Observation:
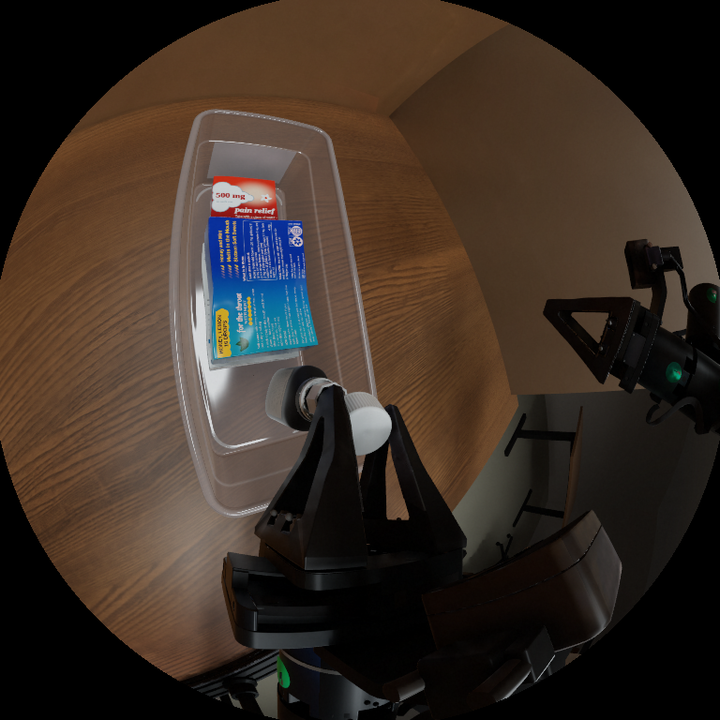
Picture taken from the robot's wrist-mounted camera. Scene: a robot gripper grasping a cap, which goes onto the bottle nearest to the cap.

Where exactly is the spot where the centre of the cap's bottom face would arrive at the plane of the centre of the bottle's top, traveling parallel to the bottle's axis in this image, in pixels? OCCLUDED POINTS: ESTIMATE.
(333, 412)
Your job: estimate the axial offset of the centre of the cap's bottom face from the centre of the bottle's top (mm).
23.5
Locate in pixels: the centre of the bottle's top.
(332, 402)
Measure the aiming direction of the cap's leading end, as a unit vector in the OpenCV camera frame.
[-0.32, -0.32, 0.89]
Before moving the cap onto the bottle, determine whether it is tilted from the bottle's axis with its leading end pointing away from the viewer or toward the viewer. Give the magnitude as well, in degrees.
10 degrees away
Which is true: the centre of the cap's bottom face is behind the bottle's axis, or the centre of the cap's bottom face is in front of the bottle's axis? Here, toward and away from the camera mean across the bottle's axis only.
Behind
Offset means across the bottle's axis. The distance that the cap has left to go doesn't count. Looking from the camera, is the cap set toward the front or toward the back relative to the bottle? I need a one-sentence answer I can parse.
It is set toward the back.
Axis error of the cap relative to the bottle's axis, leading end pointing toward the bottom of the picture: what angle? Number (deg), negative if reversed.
-26
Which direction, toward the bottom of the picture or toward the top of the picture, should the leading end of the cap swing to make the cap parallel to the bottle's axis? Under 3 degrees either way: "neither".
Down
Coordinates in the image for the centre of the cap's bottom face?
(355, 416)
